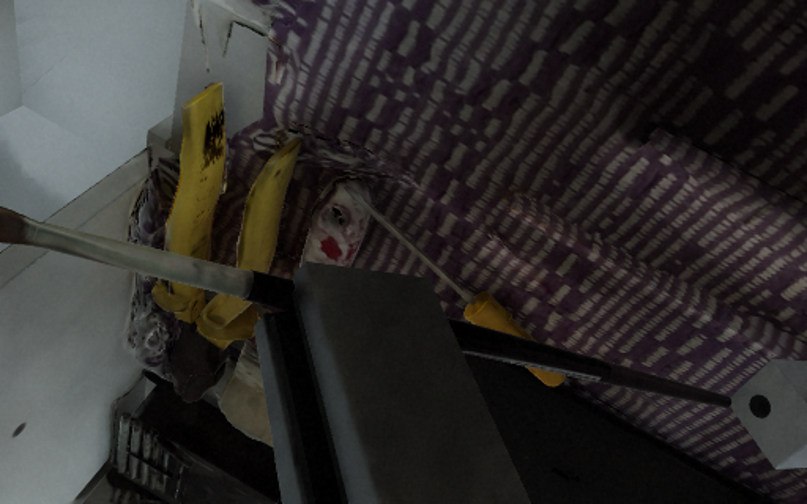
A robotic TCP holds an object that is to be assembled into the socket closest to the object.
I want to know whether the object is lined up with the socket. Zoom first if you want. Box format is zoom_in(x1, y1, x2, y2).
zoom_in(620, 300, 800, 480)
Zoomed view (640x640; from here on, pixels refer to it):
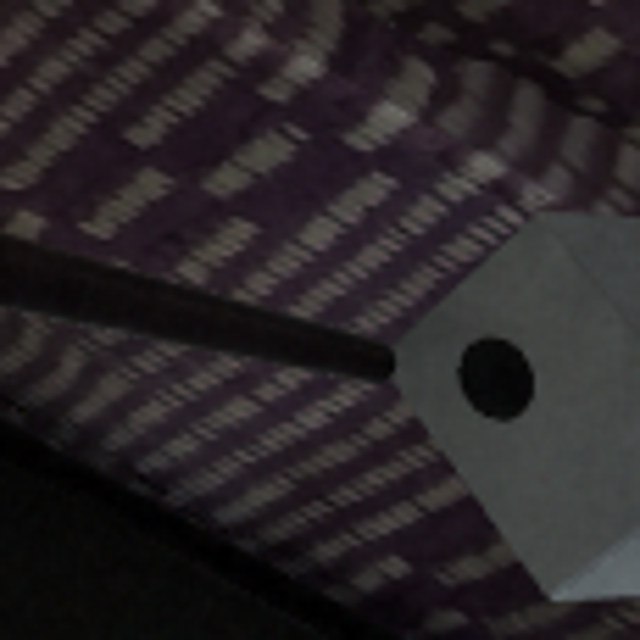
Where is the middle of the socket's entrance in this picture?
(495,378)
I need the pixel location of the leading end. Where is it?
(383,363)
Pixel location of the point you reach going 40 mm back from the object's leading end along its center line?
(57,284)
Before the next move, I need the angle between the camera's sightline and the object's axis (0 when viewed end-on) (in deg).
29 degrees
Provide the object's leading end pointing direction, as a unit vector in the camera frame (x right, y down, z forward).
[0.81, 0.26, 0.52]
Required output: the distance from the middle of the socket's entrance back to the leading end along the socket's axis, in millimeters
4.4 mm
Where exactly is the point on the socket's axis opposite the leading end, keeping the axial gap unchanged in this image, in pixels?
(455,378)
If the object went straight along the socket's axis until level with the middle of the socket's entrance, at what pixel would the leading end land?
(423,364)
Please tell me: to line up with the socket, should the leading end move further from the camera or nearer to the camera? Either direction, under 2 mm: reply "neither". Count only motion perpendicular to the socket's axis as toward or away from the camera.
nearer
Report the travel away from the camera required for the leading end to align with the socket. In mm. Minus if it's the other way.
-5.9
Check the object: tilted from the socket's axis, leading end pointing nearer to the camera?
no
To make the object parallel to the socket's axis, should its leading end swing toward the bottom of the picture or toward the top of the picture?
up
